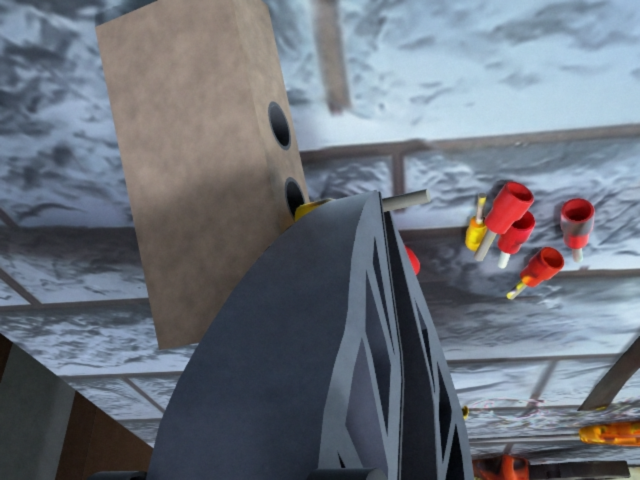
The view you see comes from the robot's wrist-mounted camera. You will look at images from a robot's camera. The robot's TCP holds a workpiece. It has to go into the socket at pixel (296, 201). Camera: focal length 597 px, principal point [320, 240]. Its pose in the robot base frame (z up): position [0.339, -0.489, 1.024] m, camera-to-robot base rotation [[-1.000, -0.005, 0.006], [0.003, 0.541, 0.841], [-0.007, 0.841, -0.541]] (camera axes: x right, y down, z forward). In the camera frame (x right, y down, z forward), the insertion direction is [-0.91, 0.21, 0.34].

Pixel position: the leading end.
[304, 224]
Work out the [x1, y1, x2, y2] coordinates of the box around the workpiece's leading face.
[294, 205, 313, 242]
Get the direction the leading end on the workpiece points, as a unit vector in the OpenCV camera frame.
[-0.87, 0.20, 0.45]
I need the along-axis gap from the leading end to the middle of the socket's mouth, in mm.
2.8 mm
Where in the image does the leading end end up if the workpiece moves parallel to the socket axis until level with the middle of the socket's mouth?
[292, 227]
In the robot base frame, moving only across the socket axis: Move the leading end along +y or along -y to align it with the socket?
+y
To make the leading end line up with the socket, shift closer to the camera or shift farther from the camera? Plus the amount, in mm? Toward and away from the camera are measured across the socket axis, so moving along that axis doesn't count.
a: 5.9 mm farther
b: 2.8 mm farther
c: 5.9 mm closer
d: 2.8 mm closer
a
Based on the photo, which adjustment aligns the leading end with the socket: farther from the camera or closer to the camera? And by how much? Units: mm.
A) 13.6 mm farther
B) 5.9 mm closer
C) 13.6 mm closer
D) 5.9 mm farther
D
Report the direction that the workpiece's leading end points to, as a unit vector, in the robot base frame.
[0.87, 0.48, -0.07]
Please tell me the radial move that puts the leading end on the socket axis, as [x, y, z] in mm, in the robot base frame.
[-0.6, 1.3, -7.7]
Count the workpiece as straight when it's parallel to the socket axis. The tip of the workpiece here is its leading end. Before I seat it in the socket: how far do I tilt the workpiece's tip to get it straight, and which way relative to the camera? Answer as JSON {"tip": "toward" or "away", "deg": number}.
{"tip": "toward", "deg": 7}
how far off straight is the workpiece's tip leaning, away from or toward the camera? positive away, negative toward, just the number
+7°
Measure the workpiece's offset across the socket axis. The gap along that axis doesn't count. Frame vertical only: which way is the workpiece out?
Toward the bottom
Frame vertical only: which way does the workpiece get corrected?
Toward the top
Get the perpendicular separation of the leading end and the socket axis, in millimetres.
7.8 mm
